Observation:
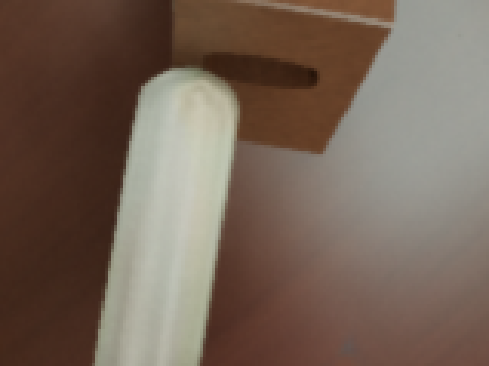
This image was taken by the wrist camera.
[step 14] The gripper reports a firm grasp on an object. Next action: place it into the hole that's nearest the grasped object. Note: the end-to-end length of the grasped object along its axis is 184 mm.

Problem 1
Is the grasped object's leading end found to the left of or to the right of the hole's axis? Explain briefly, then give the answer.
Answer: Leading end at x=194, y=72, hole at x=260, y=71
Gap along the axis ≈ 1.3 mm
Pushed straight in, it lands at x=195, y=66
Its miss has a component of 64.9 px to the left
Scale that way ≈ 5.66 px/mm
Offset = 64.9 / 5.66 = 11.5 mm
=> Left
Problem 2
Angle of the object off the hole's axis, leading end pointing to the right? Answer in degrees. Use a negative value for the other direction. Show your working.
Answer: Leading end at x=194, y=72
30 mm back along its center line: x=168, y=224
If it were straight, that would be at x=165, y=236
The difference has a component of 3.2 px to the right
At about 6.23 px/mm, that's 3.2 / 6.23 = 0.5 mm
Its back end leans asin(0.5 / 30) = 1° that way, so its leading end points to the left
=> -1
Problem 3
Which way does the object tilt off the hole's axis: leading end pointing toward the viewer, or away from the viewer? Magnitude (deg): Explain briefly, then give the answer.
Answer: If it were straight, the object would be seen about 65° from end-on
It's seen about 54° from end-on
Its back end leans 65 - 54 = 11° toward the viewer, so its leading end points away from the viewer
=> 11° away
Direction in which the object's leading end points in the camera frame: [0.16, -0.81, 0.57]
